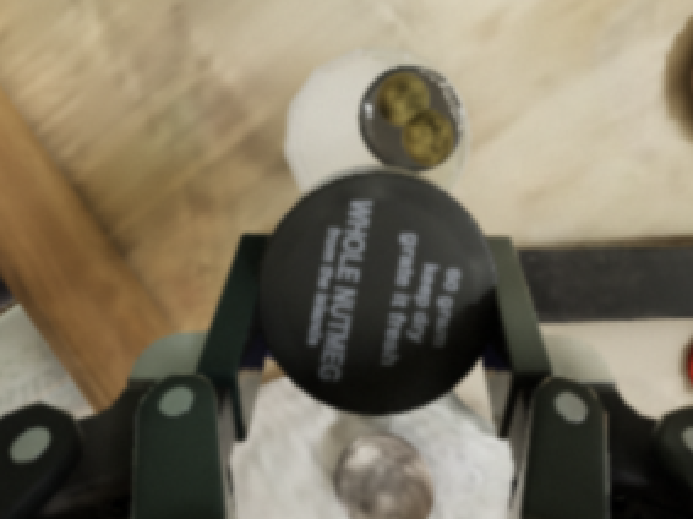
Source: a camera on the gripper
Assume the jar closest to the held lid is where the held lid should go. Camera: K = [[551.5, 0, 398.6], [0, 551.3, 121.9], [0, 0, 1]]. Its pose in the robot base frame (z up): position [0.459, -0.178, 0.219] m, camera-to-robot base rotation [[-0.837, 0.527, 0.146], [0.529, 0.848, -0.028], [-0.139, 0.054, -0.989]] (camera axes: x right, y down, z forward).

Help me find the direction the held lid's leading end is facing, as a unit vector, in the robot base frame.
[0.19, -0.08, -0.98]

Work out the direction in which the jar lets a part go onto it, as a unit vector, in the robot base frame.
[0.00, 0.00, -1.00]

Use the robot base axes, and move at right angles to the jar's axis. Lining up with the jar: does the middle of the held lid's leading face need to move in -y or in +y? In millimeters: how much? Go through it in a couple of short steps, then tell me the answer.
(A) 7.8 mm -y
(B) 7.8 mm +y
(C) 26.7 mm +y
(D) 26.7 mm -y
Move right ≈ -2.5 mm, along [-0.85, 0.53, 0.00]
Move down in the image ≈ -29.9 mm, along [0.53, 0.85, 0.00]
y: -2.5 × 0.53 + -29.9 × 0.85 = -26.7 mm
So: D

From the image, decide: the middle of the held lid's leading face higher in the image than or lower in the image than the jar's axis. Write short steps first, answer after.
Leading end at (376, 275), jar at (372, 141)
Gap along the axis ≈ 8.6 mm
Pushed straight on, it lands at (383, 264)
Its miss has a component of 122.7 px down in the image
Scale that way ≈ 4.1 px/mm
Offset = 122.7 / 4.1 = 29.9 mm
So: Lower

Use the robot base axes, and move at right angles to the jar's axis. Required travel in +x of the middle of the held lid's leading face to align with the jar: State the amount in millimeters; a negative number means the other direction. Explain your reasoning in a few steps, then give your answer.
Move right ≈ -2.5 mm, along [-0.85, 0.53, 0.00]
Move down in the image ≈ -29.9 mm, along [0.53, 0.85, 0.00]
x: -2.5 × -0.85 + -29.9 × 0.53 = -13.7 mm
So: -13.7

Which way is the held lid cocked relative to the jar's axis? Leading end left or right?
Left

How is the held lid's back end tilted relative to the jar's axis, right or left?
Right
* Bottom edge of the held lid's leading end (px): (377, 385)
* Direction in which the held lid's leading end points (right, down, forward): [-0.07, -0.02, 1.00]
